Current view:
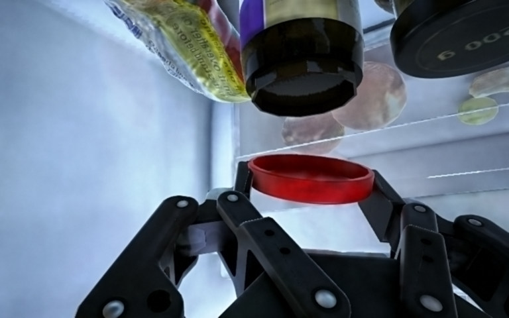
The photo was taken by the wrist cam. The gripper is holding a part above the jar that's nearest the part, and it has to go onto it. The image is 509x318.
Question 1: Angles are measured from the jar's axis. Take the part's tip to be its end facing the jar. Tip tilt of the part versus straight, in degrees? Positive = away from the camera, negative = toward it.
-24°
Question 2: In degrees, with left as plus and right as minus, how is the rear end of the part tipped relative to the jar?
+9°
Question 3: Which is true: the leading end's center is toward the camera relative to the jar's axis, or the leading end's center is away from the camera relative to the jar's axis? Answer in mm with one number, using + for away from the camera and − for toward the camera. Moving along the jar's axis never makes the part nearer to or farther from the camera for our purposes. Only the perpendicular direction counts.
-0.3
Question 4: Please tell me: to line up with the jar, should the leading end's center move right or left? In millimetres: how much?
left, 0.4 mm
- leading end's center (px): (309, 164)
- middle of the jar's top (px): (303, 98)
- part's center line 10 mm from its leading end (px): (307, 183)
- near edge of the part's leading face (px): (305, 179)
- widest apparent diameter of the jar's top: 105 px
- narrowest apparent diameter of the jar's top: 44 px
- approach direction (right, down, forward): [-0.03, -0.97, 0.24]
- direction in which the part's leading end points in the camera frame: [0.05, -0.98, -0.19]
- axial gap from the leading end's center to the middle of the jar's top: 37.8 mm
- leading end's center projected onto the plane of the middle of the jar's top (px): (304, 97)
